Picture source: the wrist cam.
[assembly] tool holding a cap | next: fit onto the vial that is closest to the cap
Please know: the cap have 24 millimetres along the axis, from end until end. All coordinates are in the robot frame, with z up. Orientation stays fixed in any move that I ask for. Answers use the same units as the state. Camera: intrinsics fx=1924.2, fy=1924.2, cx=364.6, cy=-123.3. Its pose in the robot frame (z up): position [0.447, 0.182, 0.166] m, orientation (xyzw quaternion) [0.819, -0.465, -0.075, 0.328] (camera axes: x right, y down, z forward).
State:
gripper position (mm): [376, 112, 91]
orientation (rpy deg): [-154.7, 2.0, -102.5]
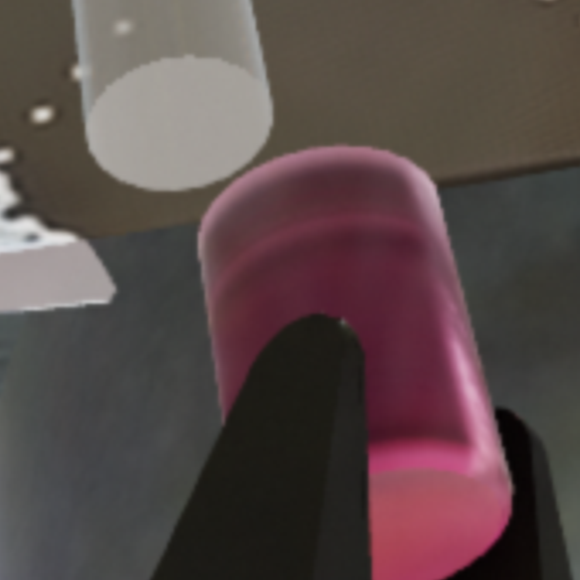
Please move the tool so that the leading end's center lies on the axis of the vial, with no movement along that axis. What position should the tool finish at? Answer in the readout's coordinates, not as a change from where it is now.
[378, 124, 91]
